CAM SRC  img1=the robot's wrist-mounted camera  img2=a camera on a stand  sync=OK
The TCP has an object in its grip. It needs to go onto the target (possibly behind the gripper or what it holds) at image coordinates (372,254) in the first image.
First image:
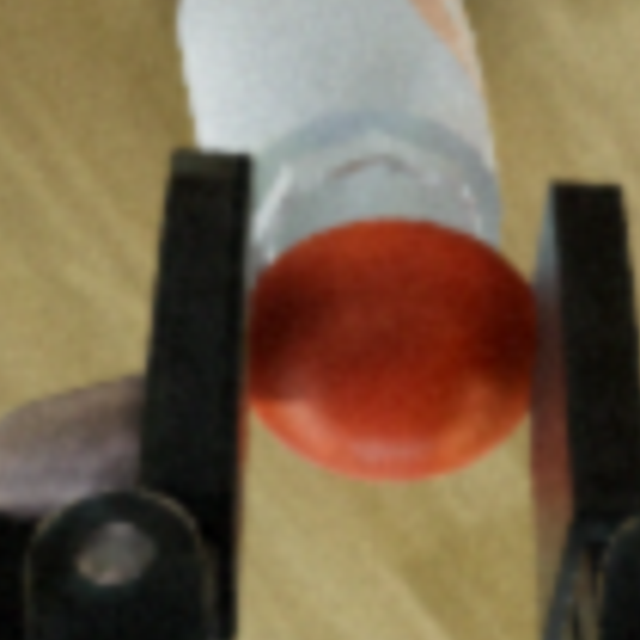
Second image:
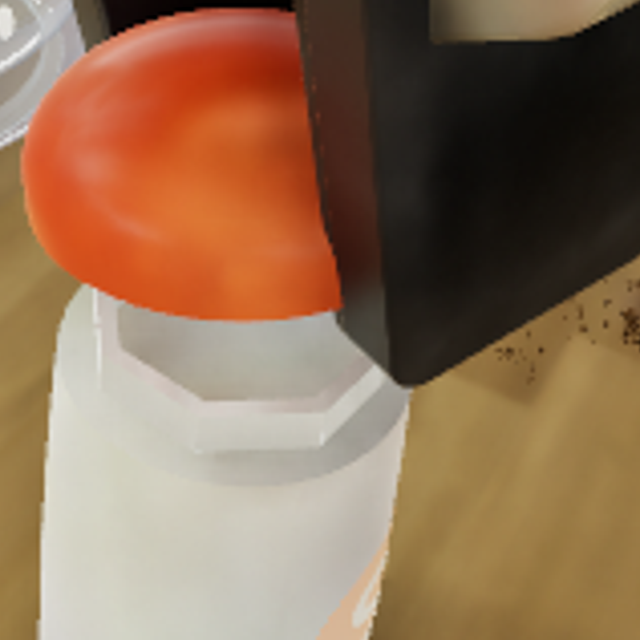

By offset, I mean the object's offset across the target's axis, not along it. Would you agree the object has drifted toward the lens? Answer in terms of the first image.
No
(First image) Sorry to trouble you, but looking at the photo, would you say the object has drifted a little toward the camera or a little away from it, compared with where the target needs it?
away
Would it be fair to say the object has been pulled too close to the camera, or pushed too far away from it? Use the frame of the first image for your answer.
pushed
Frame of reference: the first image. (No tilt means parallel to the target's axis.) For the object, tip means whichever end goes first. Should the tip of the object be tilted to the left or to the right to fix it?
The tip should be tilted to the left.
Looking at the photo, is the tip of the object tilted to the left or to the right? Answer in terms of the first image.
To the right.
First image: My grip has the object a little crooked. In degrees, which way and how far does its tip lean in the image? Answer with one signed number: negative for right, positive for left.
-7°
